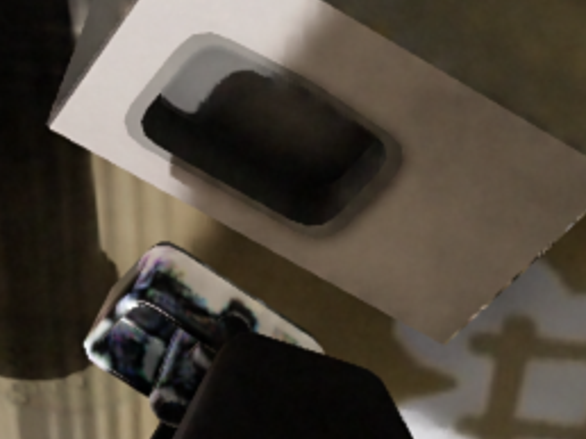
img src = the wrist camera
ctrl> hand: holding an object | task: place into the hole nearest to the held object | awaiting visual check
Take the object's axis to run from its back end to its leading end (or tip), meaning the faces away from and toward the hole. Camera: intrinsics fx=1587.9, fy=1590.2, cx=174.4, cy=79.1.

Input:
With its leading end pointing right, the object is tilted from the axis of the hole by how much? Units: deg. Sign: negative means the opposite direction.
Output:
7

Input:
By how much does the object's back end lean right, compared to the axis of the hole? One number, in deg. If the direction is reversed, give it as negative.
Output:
-7

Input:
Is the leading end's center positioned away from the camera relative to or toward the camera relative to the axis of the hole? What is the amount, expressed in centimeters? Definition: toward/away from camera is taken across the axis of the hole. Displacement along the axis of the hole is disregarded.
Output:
Away, 0.7 cm

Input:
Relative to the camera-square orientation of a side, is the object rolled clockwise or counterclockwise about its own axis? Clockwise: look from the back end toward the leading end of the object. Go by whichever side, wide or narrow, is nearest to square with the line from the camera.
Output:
Clockwise

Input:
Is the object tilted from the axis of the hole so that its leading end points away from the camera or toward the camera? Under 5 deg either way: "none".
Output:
none
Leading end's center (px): [217, 322]
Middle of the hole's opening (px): [264, 137]
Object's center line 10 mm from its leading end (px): [187, 402]
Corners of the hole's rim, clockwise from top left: [205, 30], [403, 144], [319, 236], [130, 131]
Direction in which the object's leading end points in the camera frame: [0.28, -0.56, 0.78]
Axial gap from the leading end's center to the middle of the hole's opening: 1.9 cm
